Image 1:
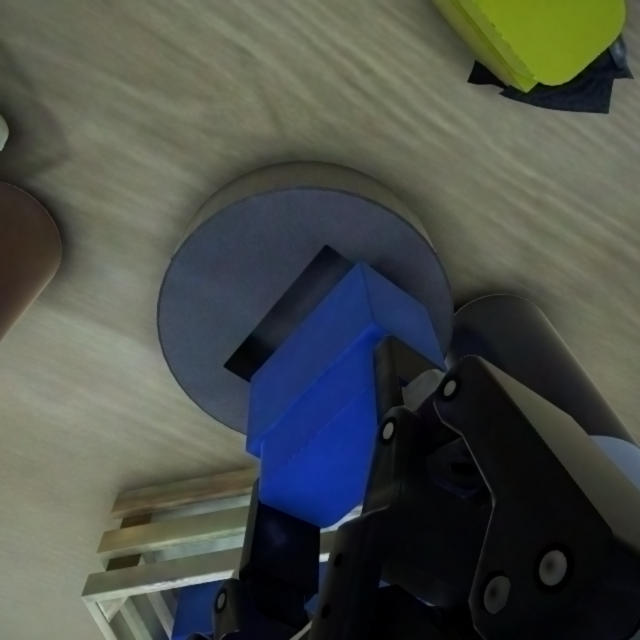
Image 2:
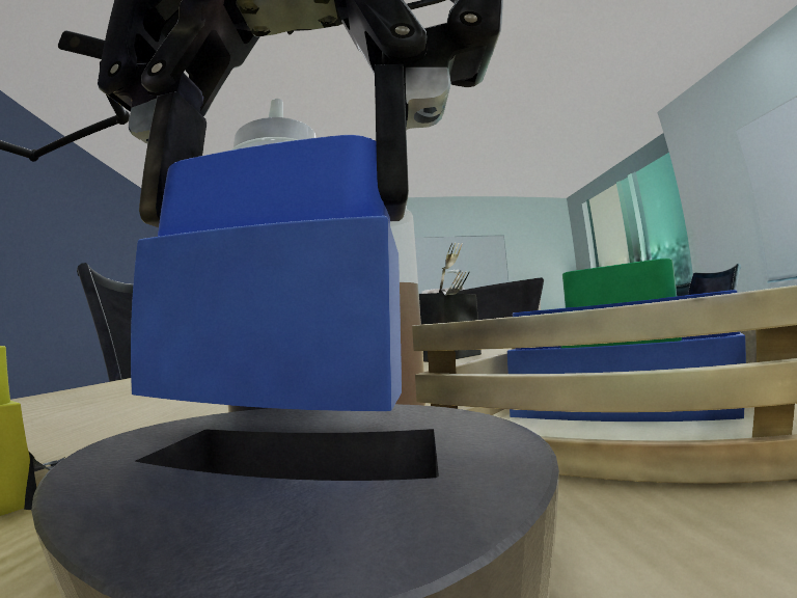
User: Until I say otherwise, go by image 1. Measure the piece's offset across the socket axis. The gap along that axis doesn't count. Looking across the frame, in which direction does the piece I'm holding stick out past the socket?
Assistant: To the right.
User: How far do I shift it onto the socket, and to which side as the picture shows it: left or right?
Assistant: 10.4 mm to the left
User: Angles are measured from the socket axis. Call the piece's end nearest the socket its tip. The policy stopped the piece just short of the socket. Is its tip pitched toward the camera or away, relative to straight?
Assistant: Its tip is pitched toward the camera.
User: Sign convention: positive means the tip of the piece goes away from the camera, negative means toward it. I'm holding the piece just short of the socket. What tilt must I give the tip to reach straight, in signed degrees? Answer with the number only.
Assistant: 4
